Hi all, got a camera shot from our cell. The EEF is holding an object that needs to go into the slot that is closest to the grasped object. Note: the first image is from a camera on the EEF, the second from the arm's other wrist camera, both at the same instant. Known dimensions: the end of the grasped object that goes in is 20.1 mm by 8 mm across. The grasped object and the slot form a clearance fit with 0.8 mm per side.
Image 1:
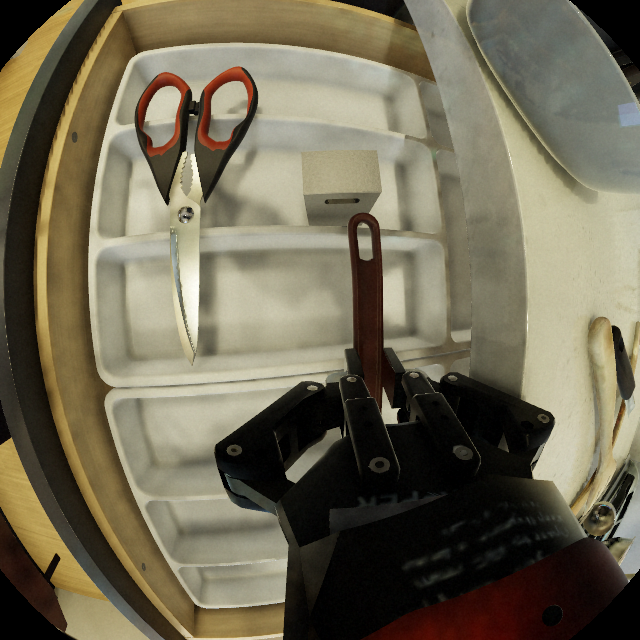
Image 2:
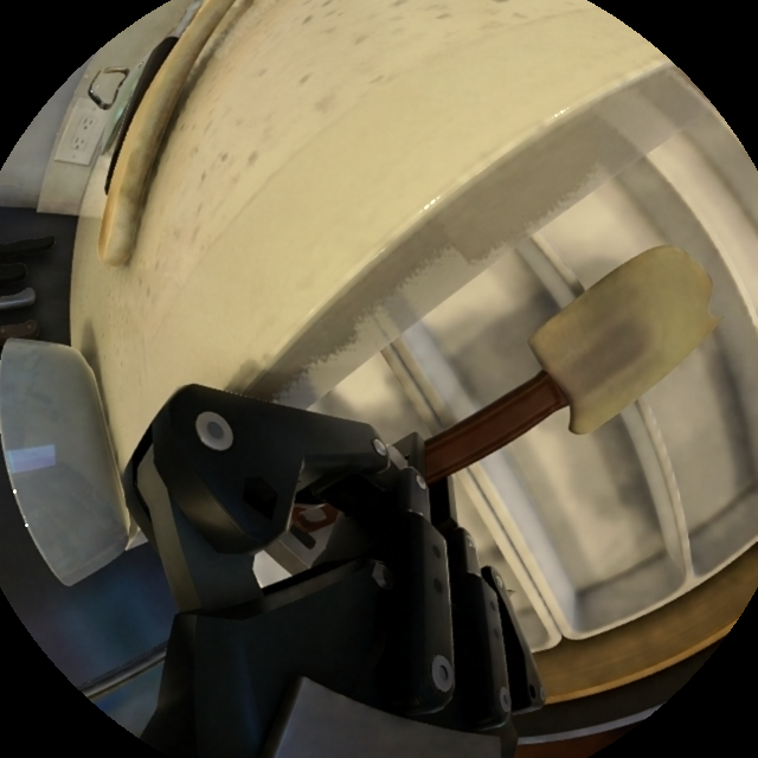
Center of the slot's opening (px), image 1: (342,201)
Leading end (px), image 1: (362,212)
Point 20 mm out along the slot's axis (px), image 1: (344,232)
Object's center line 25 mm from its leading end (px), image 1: (365,252)
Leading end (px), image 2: (297,521)
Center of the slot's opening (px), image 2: (303,536)
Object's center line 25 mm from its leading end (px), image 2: (320,511)
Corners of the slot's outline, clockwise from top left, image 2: (295,520), (317,541), (311,551), (288,530)
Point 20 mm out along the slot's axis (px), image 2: (321,530)
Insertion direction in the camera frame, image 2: [-0.72, 0.54, 0.44]
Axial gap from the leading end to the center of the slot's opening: 8 mm
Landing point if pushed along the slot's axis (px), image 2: (290,524)
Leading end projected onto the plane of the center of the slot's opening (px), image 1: (361,200)
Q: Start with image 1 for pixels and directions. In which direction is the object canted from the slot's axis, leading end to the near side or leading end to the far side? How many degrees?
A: 0°
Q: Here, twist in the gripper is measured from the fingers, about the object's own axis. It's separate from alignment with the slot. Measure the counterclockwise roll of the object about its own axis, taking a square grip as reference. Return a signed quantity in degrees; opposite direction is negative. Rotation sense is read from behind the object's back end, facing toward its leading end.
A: -8
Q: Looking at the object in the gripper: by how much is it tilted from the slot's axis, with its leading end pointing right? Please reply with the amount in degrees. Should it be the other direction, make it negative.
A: 0
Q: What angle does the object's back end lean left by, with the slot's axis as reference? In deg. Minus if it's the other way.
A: 0
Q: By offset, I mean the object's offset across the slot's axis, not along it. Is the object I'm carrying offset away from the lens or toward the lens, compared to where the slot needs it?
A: It's offset away from the lens.
